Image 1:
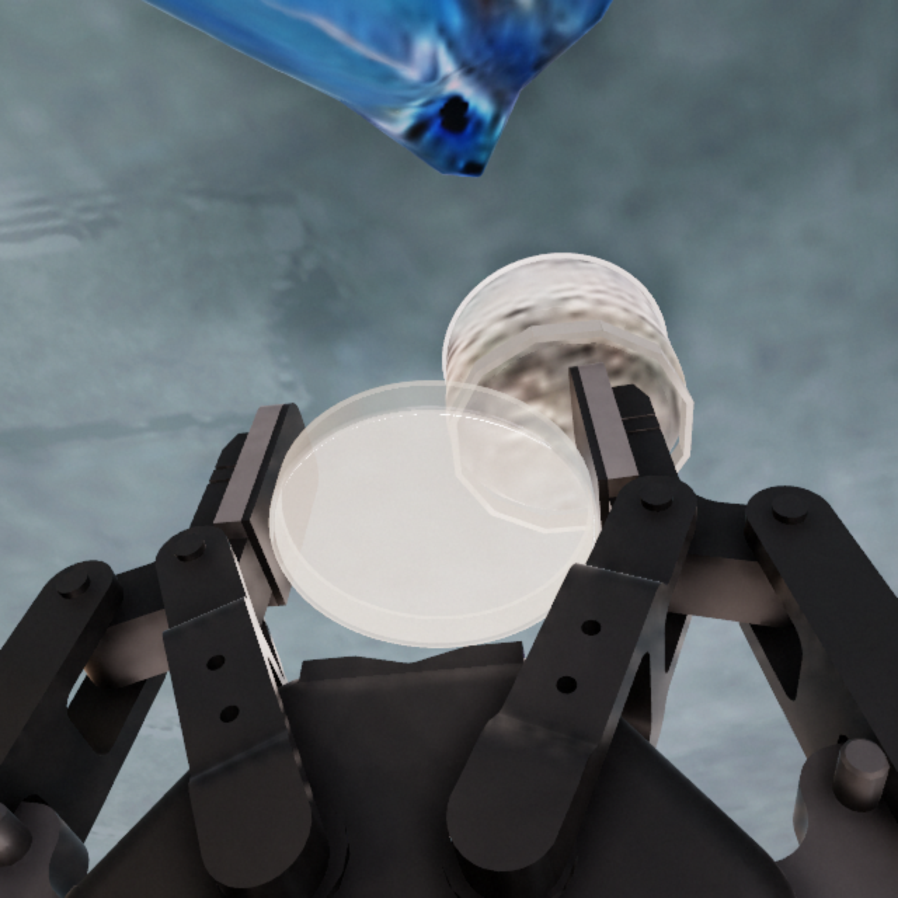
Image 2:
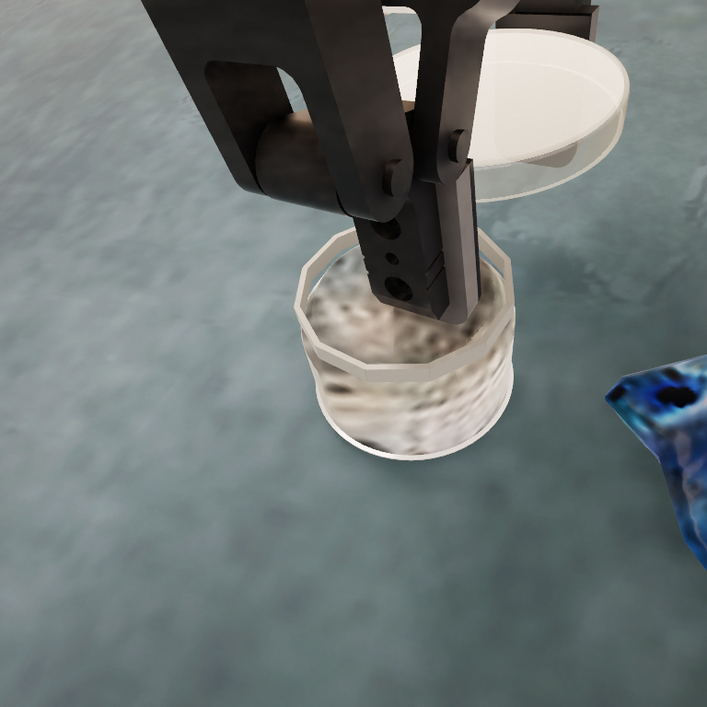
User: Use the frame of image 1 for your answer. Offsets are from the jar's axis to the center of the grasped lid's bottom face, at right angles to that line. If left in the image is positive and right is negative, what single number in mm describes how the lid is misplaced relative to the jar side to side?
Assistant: +28.1 mm
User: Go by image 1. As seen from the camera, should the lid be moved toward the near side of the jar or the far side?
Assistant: far
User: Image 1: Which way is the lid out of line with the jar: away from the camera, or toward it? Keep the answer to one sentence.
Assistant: It is out of line toward the camera.
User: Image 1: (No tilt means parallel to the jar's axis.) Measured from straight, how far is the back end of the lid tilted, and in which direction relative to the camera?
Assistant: 3°, away from the camera
